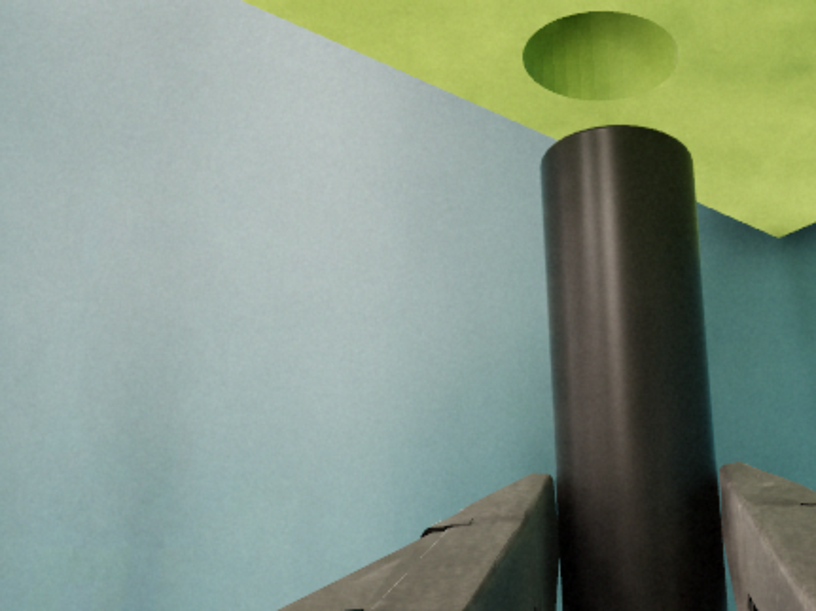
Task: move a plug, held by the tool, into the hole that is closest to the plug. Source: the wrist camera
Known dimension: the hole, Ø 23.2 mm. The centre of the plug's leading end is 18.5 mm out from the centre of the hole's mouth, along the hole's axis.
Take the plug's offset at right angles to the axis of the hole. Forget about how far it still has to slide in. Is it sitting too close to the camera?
Yes
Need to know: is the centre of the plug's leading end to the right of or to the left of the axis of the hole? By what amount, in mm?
1.2 mm right
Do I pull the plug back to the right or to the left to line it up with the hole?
left
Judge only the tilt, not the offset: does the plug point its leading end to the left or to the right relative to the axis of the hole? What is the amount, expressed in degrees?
0°
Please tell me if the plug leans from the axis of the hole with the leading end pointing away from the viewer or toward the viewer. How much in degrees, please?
0°
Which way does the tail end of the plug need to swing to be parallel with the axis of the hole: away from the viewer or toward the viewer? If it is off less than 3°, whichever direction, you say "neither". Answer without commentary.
neither
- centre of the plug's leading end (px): (616, 162)
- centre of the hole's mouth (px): (601, 58)
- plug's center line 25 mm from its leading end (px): (627, 326)
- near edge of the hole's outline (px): (597, 10)
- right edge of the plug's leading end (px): (692, 158)
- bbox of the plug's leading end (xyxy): [539, 121, 692, 198]
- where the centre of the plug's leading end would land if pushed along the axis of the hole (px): (608, 45)
